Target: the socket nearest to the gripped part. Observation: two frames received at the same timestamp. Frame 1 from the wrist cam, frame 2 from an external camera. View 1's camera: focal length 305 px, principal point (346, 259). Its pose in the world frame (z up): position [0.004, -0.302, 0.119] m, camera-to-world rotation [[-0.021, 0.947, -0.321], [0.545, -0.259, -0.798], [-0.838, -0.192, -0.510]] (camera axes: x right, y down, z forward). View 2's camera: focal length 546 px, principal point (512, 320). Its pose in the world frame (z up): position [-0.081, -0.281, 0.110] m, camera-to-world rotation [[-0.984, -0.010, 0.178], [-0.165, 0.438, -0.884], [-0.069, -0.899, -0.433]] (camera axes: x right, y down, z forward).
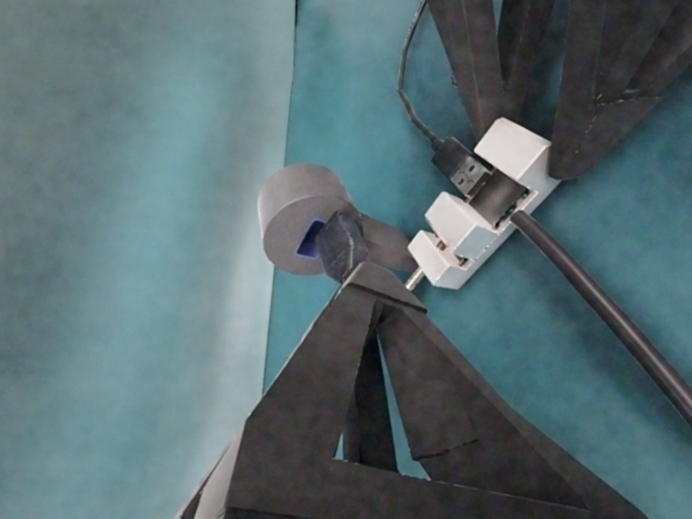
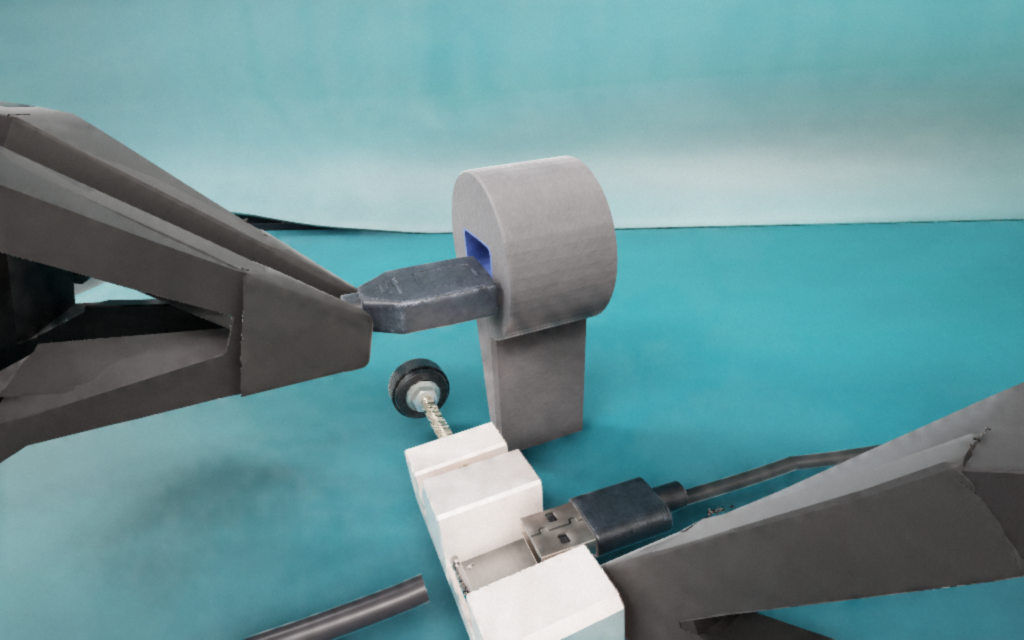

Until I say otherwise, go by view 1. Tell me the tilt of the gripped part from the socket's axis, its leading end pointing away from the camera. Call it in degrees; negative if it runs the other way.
1.0
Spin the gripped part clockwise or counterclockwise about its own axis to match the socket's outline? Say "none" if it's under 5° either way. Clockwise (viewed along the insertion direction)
counterclockwise
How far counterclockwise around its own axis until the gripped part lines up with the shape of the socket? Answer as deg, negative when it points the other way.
7.3
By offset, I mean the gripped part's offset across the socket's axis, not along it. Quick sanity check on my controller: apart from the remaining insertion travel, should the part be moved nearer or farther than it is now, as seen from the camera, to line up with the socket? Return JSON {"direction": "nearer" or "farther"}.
{"direction": "farther"}
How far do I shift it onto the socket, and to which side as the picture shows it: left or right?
9.1 mm to the left
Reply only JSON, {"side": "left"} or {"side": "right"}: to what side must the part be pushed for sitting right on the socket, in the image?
{"side": "left"}
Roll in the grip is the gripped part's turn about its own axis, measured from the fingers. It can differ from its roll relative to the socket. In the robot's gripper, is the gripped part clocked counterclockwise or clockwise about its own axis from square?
clockwise
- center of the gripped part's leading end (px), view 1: (333, 227)
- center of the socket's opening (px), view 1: (315, 240)
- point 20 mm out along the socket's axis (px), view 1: (325, 271)
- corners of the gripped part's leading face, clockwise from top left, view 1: (336, 207), (353, 216), (330, 245), (313, 238)
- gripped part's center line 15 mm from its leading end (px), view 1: (342, 250)
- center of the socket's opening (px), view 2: (477, 257)
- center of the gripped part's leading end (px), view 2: (486, 284)
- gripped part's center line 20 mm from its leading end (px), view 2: (406, 299)
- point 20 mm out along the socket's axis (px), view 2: (402, 273)
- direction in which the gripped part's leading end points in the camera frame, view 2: [0.92, -0.21, 0.33]
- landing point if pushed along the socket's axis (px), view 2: (491, 282)
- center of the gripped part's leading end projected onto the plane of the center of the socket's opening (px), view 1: (332, 225)
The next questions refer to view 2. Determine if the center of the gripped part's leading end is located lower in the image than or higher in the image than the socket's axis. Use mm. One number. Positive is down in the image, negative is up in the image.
6.9
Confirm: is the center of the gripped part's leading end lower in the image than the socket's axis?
yes
